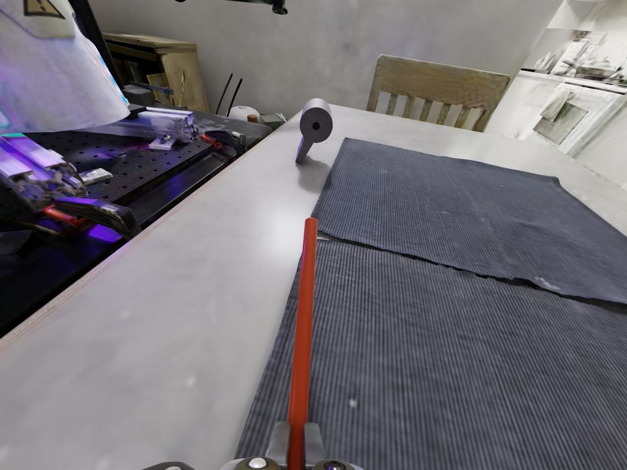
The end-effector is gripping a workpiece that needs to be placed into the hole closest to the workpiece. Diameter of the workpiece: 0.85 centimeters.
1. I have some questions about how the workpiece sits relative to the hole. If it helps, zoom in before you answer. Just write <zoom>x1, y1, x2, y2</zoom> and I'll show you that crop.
<zoom>210, 60, 430, 280</zoom>
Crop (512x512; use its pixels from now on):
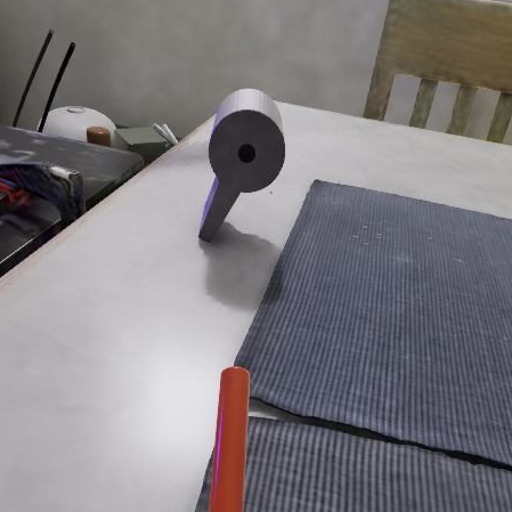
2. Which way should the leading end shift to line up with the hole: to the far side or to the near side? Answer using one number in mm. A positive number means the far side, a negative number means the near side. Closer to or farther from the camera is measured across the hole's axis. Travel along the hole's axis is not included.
+6.3
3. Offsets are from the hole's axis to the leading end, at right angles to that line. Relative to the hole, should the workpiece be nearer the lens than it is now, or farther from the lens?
Farther
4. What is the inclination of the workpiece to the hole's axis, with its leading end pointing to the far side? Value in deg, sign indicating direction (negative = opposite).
-16.6
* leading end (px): [235, 374]
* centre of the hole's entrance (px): [246, 153]
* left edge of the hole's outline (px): [238, 153]
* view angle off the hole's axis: 16.0 degrees
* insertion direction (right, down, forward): [0.03, -0.69, 0.73]
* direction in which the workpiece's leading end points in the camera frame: [0.05, -0.86, 0.50]
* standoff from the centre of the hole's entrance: 228.5 mm
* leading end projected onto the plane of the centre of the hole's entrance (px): [247, 142]
